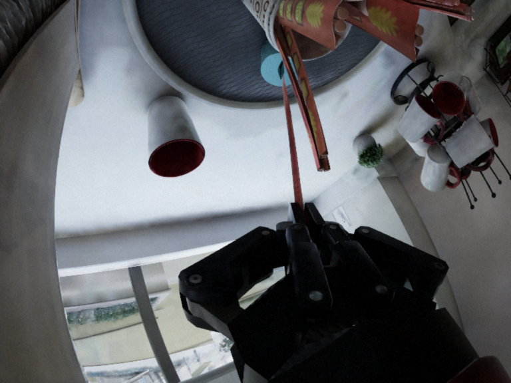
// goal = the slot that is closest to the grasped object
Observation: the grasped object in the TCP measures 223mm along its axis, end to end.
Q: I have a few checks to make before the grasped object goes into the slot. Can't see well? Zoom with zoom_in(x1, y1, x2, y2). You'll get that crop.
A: zoom_in(230, 30, 340, 140)
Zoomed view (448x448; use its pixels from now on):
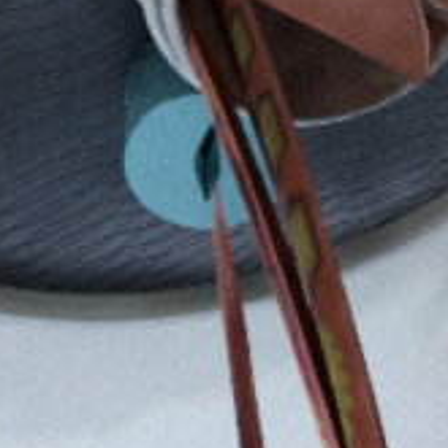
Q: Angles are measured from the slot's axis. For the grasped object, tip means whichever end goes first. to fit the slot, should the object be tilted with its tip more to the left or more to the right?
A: right
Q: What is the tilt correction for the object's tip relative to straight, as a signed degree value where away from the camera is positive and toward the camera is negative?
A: -3°
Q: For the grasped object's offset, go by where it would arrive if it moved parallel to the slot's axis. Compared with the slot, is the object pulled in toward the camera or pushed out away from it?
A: Pushed out
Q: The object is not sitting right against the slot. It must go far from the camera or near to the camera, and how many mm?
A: Near to the camera, by 16 mm.
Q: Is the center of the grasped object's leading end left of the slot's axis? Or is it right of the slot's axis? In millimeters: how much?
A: 1 mm right
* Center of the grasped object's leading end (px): x=214, y=213
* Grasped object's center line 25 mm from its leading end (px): x=220, y=251
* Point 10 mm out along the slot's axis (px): x=208, y=178
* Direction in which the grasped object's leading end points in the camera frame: [0.01, -0.84, 0.55]
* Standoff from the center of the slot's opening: 7 mm
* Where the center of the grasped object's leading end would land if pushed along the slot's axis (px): x=213, y=202
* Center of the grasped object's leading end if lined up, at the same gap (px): x=208, y=174
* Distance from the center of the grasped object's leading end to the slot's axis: 16 mm
